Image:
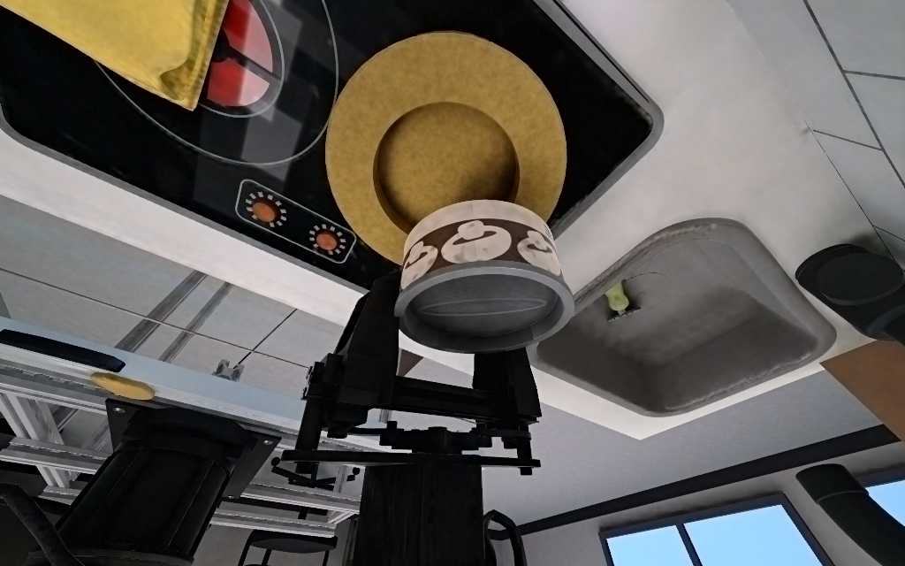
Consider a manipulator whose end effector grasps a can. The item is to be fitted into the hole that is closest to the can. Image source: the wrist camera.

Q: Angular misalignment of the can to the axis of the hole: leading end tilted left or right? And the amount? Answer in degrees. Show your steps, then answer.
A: Leading end at [477, 257]
30 mm back along its center line: [482, 319]
If it were straight, that would be at [482, 307]
The difference has a component of 0.0 px left
At about 2.73 px/mm, that's 0.0 / 2.73 = 0.0 mm
Its rear end leans asin(0.0 / 30) = 0° that way
Answer: 0°
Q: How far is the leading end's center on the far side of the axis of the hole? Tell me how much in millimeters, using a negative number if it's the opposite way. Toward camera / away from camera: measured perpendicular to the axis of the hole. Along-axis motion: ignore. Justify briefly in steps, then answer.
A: Leading end at [477, 257], hole at [446, 185]
Gap along the axis ≈ 24.9 mm
Pushed straight in, it lands at [474, 227]
Its miss has a component of 44.1 px farther from the camera
Scale that way ≈ 1.95 px/mm
Offset = 44.1 / 1.95 = 22.6 mm
Answer: +22.6
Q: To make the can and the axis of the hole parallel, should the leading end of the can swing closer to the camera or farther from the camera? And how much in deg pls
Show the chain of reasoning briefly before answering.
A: Leading end at [477, 257]
30 mm back along its center line: [482, 319]
If it were straight, that would be at [482, 307]
The difference has a component of 13.8 px farther from the camera
At about 1.87 px/mm, that's 13.8 / 1.87 = 7.4 mm
Its rear end leans asin(7.4 / 30) = 14° that way, so its leading end points closer to the camera
Answer: 14° farther
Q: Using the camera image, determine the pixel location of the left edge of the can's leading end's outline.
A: [405, 261]
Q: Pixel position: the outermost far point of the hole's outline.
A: [451, 245]
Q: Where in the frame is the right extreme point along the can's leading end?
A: [551, 253]
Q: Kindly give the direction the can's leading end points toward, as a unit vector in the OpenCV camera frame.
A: [-0.01, -0.82, 0.57]
